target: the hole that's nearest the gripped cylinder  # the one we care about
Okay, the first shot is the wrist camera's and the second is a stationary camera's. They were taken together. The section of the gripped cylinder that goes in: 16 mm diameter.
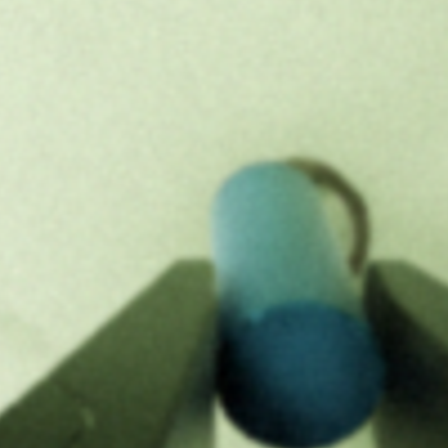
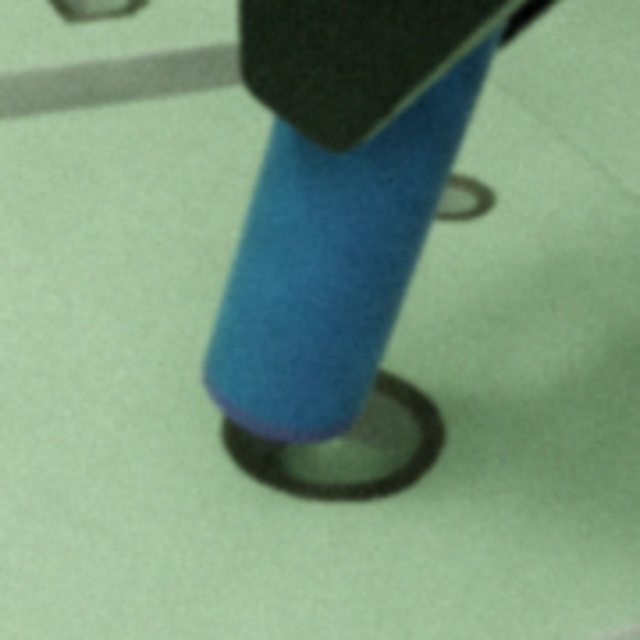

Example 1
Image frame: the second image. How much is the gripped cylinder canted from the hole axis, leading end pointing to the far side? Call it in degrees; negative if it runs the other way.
6.0
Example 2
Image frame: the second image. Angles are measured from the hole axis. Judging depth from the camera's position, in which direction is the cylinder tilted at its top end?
Toward the camera's position
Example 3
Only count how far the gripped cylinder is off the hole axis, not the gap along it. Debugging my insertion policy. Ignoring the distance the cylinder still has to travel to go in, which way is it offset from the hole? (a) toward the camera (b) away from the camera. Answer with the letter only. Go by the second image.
a
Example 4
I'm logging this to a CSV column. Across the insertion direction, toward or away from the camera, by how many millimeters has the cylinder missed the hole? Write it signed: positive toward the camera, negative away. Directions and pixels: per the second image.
2
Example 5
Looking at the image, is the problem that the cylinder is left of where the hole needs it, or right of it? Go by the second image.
It's left of it.
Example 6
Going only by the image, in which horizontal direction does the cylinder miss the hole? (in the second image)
Leftward
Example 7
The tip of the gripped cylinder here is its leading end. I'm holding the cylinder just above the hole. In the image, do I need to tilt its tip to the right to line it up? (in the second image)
Yes
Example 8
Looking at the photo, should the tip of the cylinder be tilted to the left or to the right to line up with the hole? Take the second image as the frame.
To the right.
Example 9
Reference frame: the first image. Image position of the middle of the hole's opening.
(295, 235)
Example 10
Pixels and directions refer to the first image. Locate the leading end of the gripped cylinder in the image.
(267, 215)
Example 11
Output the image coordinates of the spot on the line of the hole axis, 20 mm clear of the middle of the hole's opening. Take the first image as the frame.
(305, 251)
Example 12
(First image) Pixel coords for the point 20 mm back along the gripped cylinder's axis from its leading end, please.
(277, 267)
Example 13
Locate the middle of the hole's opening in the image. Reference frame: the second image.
(334, 427)
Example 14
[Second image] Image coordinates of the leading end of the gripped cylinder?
(283, 385)
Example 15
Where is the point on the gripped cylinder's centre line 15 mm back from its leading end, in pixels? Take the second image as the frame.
(322, 263)
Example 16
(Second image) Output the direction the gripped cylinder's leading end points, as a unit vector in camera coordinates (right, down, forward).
[-0.27, 0.84, 0.47]
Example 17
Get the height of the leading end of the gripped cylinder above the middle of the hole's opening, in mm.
6
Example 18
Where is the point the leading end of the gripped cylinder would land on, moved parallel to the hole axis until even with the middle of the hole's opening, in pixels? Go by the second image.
(281, 437)
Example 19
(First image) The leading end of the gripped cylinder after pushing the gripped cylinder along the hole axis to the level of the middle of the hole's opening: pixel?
(265, 212)
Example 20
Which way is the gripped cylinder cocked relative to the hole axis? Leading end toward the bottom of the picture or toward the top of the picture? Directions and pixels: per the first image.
Up
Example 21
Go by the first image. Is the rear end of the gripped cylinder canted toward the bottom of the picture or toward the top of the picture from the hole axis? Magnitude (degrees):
13.6 degrees down
